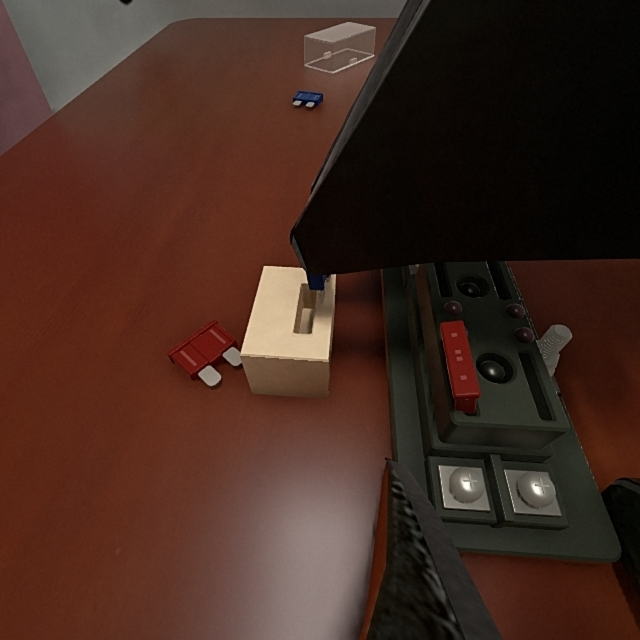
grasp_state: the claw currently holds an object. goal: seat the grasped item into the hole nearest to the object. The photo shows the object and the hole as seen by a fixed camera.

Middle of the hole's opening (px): (306,307)
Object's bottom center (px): (325,289)
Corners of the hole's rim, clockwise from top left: (301,283), (317,284), (311,334), (292,333)
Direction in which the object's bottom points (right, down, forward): [0.12, 0.71, 0.69]
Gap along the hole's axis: 2 mm
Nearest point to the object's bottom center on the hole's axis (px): (305,302)
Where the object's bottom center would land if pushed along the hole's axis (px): (325,295)

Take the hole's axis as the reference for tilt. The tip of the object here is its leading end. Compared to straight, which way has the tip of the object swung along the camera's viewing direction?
Toward the camera

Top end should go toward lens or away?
toward

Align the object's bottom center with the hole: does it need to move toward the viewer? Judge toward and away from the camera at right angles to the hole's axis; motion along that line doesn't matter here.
Yes

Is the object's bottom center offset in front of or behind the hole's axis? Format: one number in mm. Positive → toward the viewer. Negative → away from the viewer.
-5

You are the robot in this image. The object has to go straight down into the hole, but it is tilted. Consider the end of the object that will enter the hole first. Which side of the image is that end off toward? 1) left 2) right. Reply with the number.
2

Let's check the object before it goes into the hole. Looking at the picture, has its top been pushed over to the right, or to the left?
Left

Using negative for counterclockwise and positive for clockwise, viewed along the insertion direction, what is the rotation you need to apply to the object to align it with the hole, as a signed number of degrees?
-7°

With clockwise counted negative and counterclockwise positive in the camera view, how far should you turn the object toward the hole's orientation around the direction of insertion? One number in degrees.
+7°
